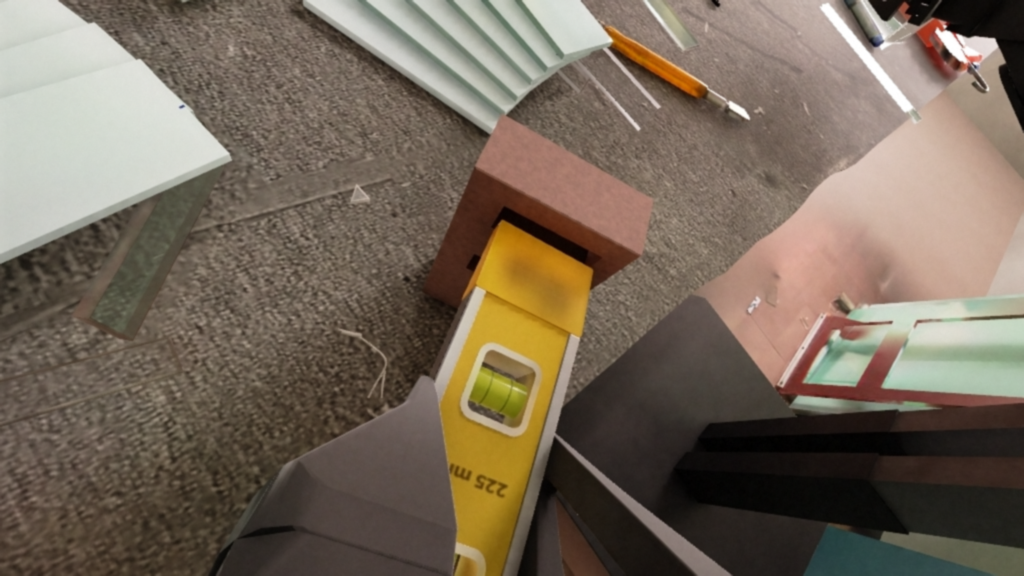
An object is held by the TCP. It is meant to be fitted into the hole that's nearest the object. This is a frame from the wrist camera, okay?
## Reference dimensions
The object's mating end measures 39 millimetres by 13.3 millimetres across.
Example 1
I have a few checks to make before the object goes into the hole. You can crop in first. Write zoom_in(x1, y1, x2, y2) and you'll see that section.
zoom_in(300, 116, 760, 576)
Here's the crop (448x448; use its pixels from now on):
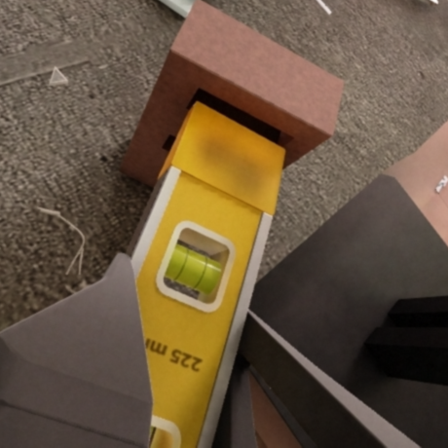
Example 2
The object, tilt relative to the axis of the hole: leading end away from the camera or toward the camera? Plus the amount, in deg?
Away, 0.1 degrees
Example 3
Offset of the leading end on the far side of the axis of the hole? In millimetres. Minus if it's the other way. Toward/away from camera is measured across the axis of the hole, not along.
-3
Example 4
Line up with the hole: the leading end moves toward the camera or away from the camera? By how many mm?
Away, 3 mm
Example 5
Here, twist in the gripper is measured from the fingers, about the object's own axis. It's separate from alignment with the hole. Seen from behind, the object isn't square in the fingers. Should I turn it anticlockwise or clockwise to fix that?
clockwise
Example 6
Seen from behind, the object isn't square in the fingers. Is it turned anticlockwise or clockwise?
anticlockwise
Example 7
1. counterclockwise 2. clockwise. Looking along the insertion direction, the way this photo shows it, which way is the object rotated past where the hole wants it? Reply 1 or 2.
2
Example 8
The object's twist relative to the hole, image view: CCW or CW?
CW
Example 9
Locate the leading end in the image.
(237, 129)
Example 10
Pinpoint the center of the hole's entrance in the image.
(239, 122)
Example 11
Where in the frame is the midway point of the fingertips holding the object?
(175, 296)
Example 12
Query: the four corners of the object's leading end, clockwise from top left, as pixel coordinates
(196, 99), (286, 148), (274, 156), (189, 110)
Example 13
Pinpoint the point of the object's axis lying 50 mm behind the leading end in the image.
(194, 251)
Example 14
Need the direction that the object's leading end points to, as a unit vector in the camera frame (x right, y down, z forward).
[0.31, -0.83, 0.46]
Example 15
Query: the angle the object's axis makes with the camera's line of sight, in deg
55.9 degrees
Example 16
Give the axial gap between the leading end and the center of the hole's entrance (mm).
5 mm
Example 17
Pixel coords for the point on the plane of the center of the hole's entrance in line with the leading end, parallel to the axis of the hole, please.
(241, 119)
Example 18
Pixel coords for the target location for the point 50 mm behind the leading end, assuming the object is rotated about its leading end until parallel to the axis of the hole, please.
(194, 251)
